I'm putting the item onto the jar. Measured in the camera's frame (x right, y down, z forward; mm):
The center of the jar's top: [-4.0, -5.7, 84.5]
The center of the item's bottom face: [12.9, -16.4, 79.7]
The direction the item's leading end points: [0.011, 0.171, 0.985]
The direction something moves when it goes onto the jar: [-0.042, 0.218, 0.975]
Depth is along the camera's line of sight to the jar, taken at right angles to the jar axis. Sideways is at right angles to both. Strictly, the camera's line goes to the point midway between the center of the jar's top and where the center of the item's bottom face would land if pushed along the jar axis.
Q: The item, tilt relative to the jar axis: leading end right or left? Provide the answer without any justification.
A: right
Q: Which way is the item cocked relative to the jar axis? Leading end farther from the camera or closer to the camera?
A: farther
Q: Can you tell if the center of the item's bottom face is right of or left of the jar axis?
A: right
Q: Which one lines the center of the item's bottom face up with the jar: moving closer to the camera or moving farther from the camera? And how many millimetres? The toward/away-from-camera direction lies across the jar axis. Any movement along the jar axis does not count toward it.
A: closer, 13.4 mm
